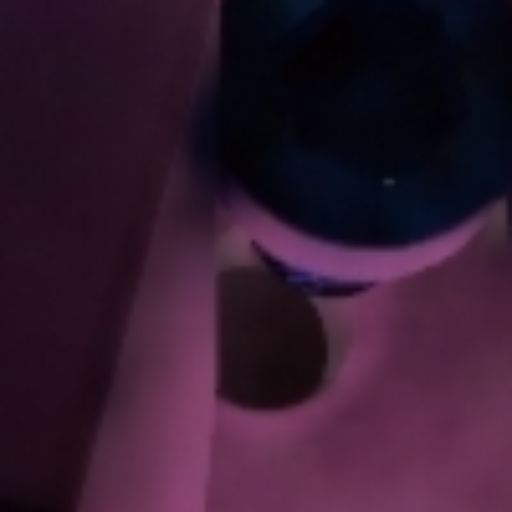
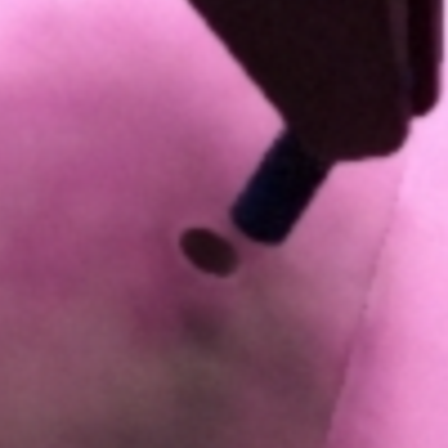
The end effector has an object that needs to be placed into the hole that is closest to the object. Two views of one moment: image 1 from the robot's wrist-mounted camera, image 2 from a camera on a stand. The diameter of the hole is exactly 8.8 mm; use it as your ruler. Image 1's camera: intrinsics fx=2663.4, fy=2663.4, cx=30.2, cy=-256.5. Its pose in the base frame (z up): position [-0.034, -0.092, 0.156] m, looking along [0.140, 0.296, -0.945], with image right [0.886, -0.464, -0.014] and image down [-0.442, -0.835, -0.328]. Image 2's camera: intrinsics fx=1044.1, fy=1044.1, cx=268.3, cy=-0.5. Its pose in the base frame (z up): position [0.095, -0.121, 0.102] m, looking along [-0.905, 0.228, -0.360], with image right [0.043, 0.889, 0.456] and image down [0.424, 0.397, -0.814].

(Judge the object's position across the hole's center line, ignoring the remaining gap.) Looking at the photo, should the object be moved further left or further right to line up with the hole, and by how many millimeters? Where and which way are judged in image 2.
Further left, 3 mm

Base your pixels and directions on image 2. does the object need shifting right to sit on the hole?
no

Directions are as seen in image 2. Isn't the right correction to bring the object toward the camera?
No

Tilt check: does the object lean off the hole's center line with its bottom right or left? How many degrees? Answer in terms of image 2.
1.1° left

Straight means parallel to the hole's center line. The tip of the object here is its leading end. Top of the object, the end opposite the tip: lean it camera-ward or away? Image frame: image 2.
Camera-ward

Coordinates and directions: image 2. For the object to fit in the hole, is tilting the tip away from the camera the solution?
Yes

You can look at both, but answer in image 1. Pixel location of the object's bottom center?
(328, 211)

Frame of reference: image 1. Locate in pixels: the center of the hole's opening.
(263, 317)

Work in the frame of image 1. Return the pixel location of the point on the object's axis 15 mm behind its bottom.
(347, 148)

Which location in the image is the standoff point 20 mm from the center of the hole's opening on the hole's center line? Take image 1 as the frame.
(295, 260)

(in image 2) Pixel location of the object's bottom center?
(257, 224)

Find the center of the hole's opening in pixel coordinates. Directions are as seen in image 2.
(210, 251)

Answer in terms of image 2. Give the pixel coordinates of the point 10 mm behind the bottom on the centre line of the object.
(295, 165)

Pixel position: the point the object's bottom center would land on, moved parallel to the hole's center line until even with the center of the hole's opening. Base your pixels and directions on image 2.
(225, 277)

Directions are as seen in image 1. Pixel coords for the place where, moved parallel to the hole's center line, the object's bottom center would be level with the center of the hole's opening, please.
(311, 241)

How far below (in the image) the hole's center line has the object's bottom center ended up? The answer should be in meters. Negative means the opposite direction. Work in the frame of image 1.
-0.004

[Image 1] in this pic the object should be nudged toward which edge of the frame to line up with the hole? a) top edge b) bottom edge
b
